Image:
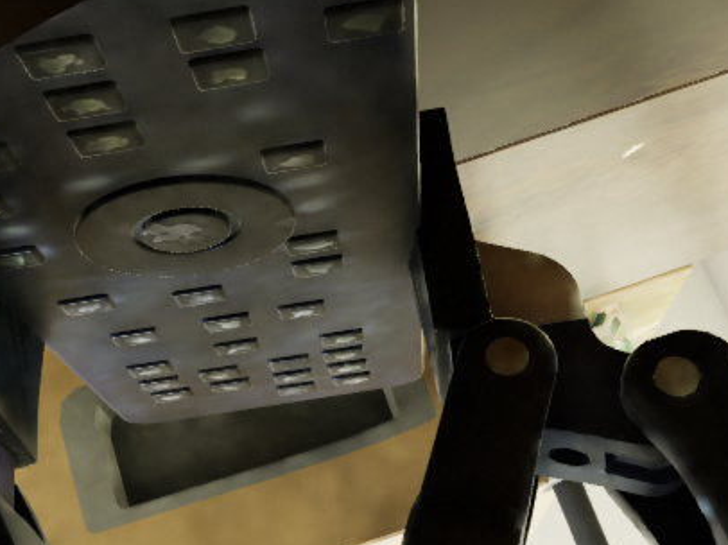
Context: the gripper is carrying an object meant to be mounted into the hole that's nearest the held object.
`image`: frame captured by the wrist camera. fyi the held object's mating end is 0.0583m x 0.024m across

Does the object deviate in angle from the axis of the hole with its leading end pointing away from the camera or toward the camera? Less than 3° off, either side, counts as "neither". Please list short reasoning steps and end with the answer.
Leading end at (270, 353)
50 mm back along its center line: (226, 256)
If it were straight, that would be at (243, 257)
The difference has a component of 6.3 px away from the camera
At about 5.91 px/mm, that's 6.3 / 5.91 = 1.1 mm
Its back end leans asin(1.1 / 50) = 1° that way, so its leading end points toward the camera
Answer: neither
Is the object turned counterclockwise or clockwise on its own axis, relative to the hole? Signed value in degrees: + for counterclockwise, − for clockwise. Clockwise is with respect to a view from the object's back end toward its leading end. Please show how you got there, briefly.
Across its leading end, its midline runs from (136, 374) to (405, 332)
Matched to the hole, that would run from (140, 398) to (399, 309)
So it's rolled about 11° clockwise
Answer: -11
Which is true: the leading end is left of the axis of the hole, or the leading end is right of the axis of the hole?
right
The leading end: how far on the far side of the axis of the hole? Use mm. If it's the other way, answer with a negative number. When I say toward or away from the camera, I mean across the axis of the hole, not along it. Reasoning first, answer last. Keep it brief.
Leading end at (270, 353), hole at (244, 408)
Gap along the axis ≈ 10.0 mm
Pushed straight in, it lands at (274, 367)
Its miss has a component of 29.0 px away from the camera
Scale that way ≈ 4.69 px/mm
Offset = 29.0 / 4.69 = 6.2 mm
Answer: +6.2
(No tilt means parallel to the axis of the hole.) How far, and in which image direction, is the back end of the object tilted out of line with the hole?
3° to the left
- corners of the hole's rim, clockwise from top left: (89, 398), (361, 309), (402, 419), (119, 514)
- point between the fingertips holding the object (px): (208, 159)
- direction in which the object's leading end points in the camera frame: [0.09, 0.35, 0.93]
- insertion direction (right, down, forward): [0.04, 0.35, 0.94]
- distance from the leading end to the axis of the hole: 10.5 mm
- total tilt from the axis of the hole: 3°
